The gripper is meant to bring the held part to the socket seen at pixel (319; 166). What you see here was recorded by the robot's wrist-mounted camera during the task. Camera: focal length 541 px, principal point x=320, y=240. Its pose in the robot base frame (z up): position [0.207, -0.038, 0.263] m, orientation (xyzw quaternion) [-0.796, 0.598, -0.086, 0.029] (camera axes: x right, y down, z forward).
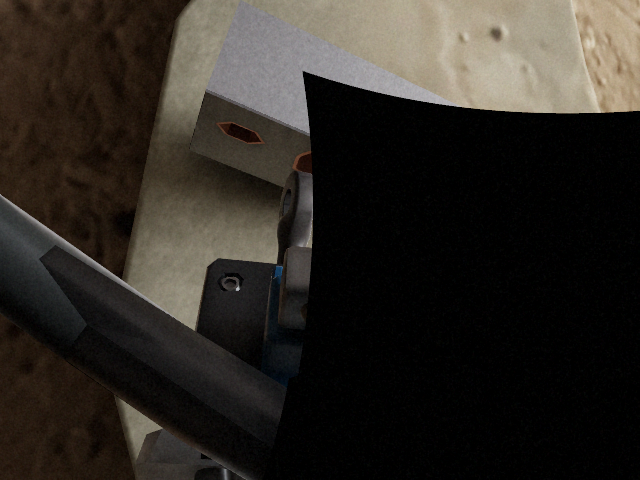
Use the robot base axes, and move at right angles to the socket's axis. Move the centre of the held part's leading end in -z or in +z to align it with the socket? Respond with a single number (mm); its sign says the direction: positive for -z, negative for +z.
9.5

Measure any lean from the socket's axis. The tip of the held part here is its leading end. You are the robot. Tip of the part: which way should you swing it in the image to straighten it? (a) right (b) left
a

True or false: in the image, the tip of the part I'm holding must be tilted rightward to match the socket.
True

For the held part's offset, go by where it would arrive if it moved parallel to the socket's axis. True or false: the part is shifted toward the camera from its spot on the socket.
True

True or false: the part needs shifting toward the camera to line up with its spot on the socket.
False

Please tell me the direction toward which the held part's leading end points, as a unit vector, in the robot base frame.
[0.98, 0.18, 0.07]

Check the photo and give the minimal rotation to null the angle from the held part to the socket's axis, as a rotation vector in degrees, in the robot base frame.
[0, 4, -12]

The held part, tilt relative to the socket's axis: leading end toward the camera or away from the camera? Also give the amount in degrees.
Toward, 4°

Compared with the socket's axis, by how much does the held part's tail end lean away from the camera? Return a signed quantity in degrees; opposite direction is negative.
4
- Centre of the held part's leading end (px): x=301, y=172
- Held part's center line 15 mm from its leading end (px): x=295, y=224
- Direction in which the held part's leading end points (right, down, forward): [0.10, -0.99, 0.09]
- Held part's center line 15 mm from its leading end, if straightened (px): x=284, y=221
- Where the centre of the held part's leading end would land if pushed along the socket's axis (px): x=308, y=151
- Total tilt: 13°
